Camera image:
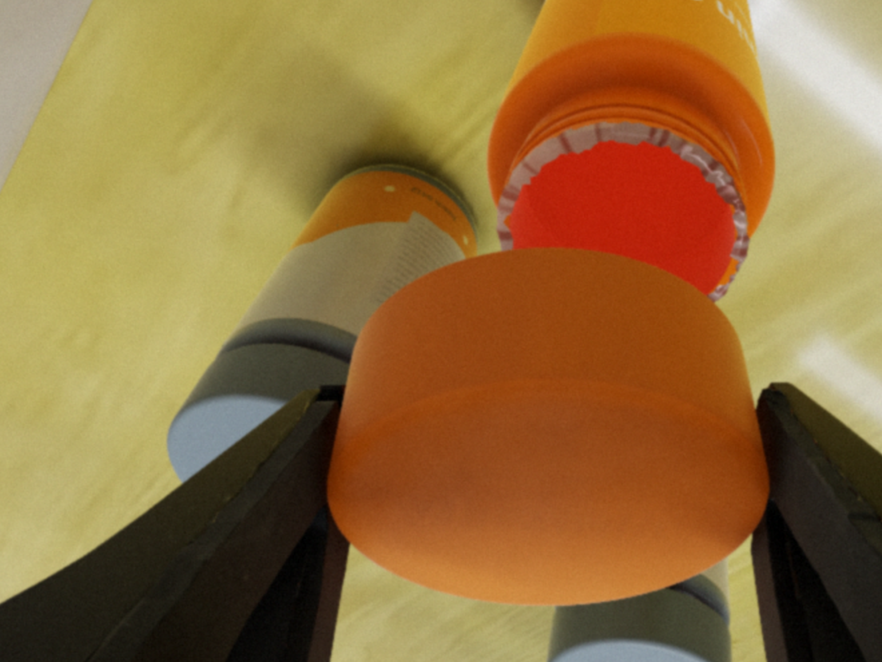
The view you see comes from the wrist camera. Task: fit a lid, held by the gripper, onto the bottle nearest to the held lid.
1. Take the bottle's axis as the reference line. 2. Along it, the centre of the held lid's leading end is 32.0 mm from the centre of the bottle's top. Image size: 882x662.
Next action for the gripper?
Swing the lid's rear end 9° left and 7° toward the camera, pivoting on its leading end. Move the lid 6.9 mm right and 2.3 mm toward the camera. Then guide it straight on.
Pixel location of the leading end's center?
(548, 385)
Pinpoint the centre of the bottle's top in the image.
(620, 239)
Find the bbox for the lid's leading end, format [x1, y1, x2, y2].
[352, 245, 744, 485]
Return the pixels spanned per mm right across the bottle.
6.3
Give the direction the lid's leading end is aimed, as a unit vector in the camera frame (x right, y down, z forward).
[-0.02, -0.69, 0.72]
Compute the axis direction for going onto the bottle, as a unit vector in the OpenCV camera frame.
[0.13, -0.58, 0.80]
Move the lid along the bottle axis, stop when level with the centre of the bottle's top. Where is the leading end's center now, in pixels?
(576, 244)
